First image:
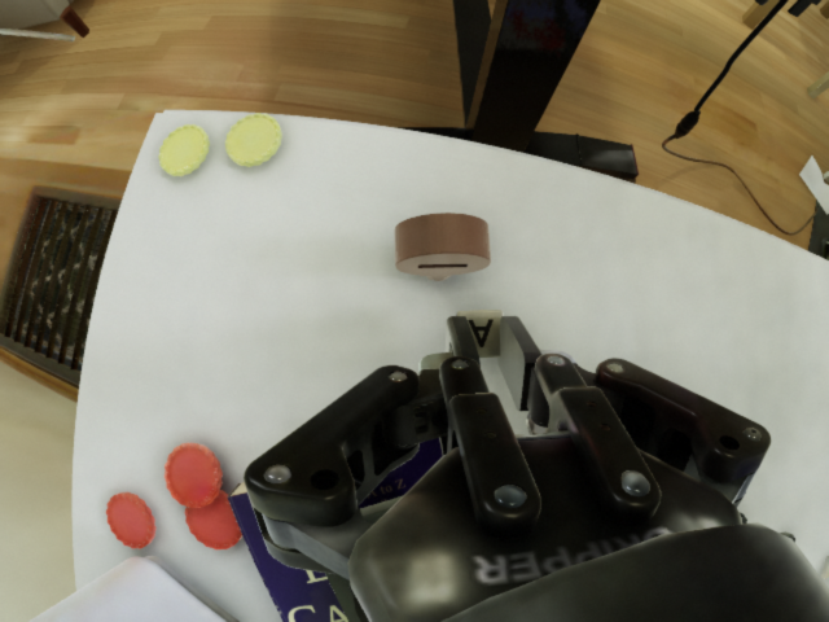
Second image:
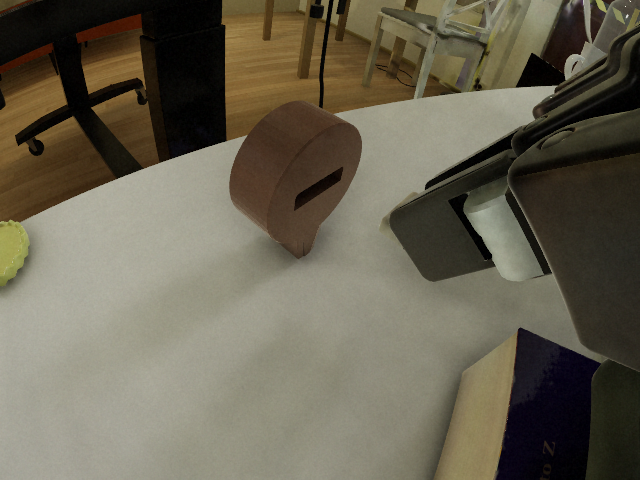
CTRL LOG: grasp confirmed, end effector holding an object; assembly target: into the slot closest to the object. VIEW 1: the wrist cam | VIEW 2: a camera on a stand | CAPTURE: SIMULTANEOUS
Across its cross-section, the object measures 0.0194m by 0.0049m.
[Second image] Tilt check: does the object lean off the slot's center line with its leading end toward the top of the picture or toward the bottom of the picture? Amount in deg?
0 deg

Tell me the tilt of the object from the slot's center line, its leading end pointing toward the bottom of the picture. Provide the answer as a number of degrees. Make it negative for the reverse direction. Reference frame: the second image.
0
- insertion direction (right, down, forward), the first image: [-0.03, -0.99, 0.13]

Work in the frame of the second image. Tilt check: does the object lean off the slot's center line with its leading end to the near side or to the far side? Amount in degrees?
far side, 1 deg
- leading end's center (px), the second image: [396, 208]
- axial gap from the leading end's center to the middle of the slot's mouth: 18.1 mm
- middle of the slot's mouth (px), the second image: [320, 187]
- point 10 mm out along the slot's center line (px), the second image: [348, 206]
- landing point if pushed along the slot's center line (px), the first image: [477, 267]
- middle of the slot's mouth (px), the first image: [443, 265]
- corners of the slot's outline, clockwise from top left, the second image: [295, 195], [344, 165], [340, 180], [293, 211]
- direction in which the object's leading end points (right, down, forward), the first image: [-0.02, -0.99, 0.14]
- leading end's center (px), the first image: [479, 310]
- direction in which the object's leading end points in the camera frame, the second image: [-0.74, -0.57, 0.36]
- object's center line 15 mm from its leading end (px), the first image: [480, 347]

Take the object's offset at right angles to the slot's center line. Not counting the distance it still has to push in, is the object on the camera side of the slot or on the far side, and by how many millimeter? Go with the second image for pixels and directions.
On the far side, 13.2 mm.
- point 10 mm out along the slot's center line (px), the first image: [444, 290]
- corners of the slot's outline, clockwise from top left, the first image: [418, 264], [468, 263], [466, 267], [417, 268]
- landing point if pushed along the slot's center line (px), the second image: [348, 176]

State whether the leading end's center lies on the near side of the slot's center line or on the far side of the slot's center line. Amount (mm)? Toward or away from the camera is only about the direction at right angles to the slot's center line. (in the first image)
far side, 5.7 mm

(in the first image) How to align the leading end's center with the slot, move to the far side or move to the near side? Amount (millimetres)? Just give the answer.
near side, 5.7 mm
